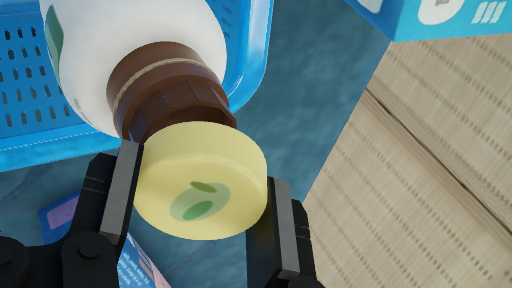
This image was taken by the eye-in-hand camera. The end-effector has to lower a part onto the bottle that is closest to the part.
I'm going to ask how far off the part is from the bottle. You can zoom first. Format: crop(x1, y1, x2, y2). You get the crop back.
crop(90, 80, 290, 280)
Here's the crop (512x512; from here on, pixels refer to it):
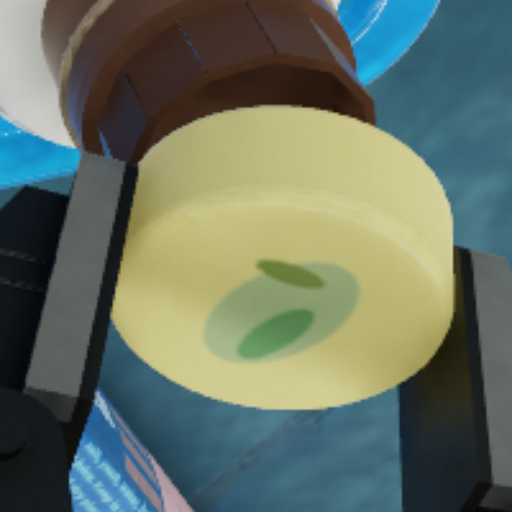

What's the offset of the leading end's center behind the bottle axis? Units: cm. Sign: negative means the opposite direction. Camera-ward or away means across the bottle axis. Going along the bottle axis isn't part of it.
0.02

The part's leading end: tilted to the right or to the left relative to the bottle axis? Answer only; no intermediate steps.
right

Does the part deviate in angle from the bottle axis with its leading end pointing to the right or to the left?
right

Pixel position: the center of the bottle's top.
(255, 165)

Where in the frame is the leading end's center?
(288, 219)

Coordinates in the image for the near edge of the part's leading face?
(231, 103)

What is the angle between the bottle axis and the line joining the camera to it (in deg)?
44

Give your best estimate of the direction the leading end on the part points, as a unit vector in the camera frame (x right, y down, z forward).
[0.00, -0.71, 0.70]

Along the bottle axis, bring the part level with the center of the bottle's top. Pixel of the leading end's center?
(258, 164)

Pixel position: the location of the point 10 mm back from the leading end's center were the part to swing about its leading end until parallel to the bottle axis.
(318, 273)
